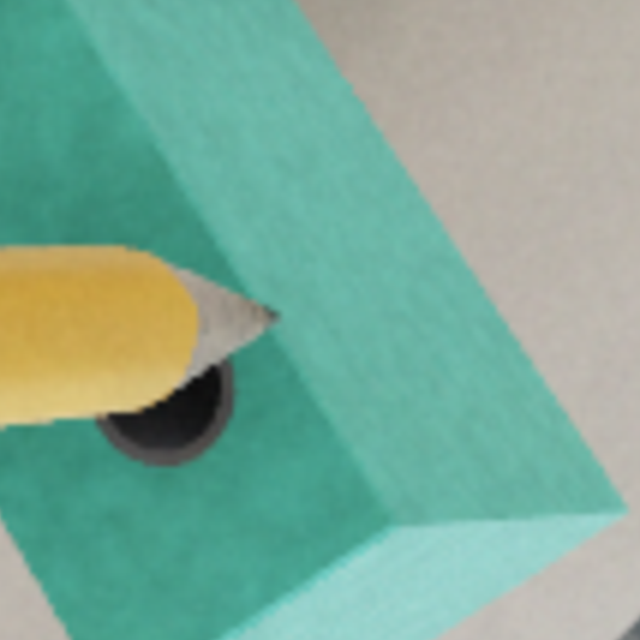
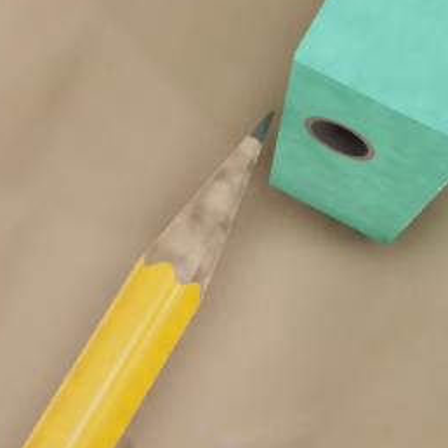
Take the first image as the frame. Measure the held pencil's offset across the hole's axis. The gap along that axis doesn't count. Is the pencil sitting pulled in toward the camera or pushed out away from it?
Pulled in toward the camera, 6.3 mm.
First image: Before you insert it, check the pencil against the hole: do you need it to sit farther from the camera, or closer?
Farther
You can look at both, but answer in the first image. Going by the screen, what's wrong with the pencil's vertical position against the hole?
It's high
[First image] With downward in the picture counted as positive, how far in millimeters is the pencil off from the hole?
-3.5 mm
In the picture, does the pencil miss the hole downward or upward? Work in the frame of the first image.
It misses upward in the picture.
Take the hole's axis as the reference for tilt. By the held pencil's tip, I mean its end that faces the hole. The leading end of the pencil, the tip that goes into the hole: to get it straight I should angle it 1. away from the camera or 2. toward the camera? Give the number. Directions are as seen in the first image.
2
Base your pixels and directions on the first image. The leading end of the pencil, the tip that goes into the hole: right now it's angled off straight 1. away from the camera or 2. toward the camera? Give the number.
1
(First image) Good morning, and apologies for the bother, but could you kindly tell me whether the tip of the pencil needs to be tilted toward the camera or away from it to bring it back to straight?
Toward
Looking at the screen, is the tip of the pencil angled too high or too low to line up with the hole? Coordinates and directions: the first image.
Too high
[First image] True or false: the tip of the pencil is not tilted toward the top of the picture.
False
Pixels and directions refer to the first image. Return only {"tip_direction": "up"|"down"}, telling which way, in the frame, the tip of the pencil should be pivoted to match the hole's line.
{"tip_direction": "down"}
